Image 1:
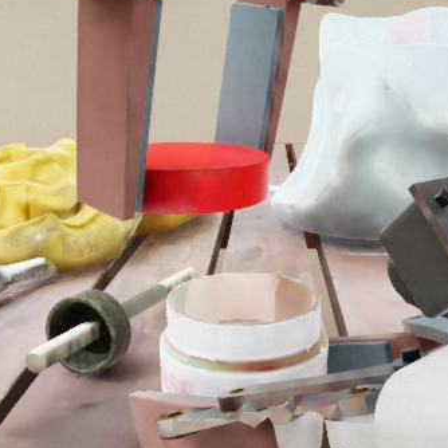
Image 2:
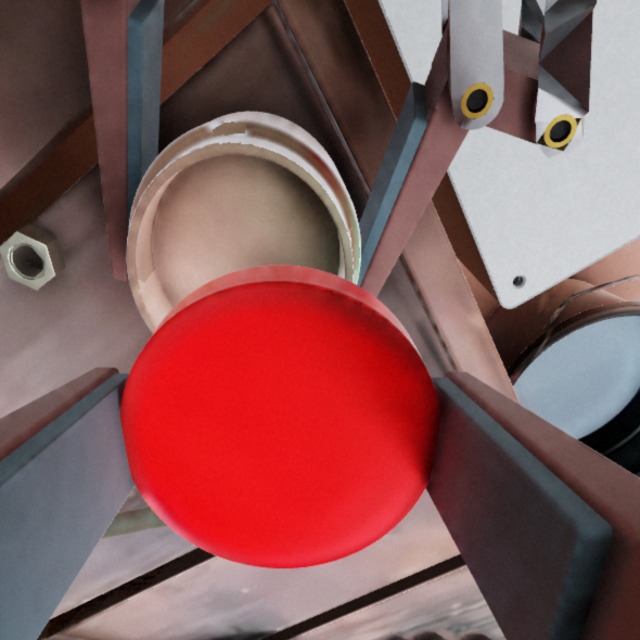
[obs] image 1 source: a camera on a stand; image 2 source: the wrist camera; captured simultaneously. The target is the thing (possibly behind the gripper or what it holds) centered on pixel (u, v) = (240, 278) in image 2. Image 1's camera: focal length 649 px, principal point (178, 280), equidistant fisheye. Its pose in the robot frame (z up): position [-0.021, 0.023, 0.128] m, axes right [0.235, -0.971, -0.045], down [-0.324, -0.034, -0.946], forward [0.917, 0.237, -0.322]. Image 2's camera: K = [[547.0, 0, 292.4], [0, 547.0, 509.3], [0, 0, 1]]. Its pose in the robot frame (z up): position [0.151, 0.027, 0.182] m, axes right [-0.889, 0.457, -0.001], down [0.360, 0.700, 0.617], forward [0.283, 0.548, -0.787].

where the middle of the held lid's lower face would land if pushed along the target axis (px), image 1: (185, 294)
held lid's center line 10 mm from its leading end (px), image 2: (280, 443)
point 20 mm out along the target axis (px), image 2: (232, 307)
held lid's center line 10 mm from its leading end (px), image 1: (181, 161)
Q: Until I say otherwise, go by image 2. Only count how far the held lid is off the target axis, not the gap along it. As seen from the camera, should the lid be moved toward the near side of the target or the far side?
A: near
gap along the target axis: 35 mm
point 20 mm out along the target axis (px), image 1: (242, 237)
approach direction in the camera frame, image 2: [0.00, -0.62, 0.79]
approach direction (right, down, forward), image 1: [0.05, 0.95, 0.32]
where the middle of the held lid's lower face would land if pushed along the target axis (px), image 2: (284, 350)
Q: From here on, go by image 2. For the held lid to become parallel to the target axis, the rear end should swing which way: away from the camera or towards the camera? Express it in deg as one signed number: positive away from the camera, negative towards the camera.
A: 3
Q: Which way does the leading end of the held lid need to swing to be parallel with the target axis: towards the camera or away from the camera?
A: towards
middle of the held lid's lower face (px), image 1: (181, 192)
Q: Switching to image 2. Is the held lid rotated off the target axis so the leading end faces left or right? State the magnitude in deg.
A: 1° right
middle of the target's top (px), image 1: (243, 295)
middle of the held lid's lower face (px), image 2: (281, 418)
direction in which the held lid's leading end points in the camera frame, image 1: [0.01, 0.94, 0.35]
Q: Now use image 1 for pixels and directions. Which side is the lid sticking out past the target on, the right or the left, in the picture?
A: left
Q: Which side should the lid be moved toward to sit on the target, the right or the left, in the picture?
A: right
